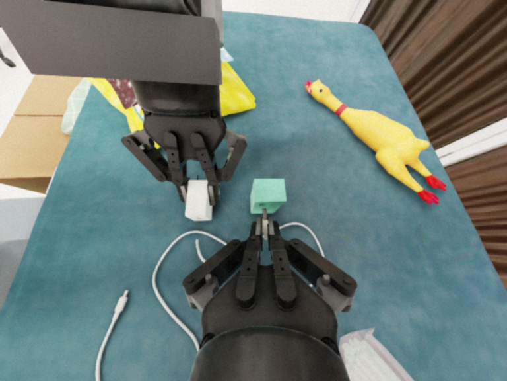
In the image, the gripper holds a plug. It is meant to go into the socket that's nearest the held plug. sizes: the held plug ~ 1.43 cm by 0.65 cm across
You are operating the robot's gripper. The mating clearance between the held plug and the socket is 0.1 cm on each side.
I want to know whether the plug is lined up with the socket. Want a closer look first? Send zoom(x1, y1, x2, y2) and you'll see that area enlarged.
zoom(220, 160, 320, 260)
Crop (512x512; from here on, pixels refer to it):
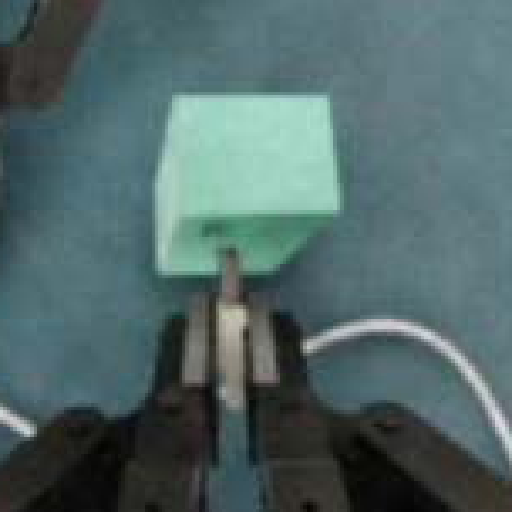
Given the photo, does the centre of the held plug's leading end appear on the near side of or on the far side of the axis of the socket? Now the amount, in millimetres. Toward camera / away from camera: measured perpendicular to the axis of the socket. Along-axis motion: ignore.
Unclear from this view: probably between 7.0 mm to the near side and 8.0 mm to the far side. A closer look or another angle would help.
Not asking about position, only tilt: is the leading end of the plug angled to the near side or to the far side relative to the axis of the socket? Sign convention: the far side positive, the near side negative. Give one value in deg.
-20
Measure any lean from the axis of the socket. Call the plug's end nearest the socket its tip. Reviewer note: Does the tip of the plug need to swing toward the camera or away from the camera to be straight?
The tip needs to swing 20° away from the camera.
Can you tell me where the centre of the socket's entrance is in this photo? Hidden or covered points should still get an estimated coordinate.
(219, 228)
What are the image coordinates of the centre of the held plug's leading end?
(227, 251)
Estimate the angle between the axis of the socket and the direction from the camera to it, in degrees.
77
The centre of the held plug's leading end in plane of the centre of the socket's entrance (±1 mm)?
no
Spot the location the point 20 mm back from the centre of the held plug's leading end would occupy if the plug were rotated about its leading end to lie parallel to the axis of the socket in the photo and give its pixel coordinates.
(233, 338)
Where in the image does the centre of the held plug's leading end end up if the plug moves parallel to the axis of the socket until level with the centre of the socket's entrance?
(226, 226)
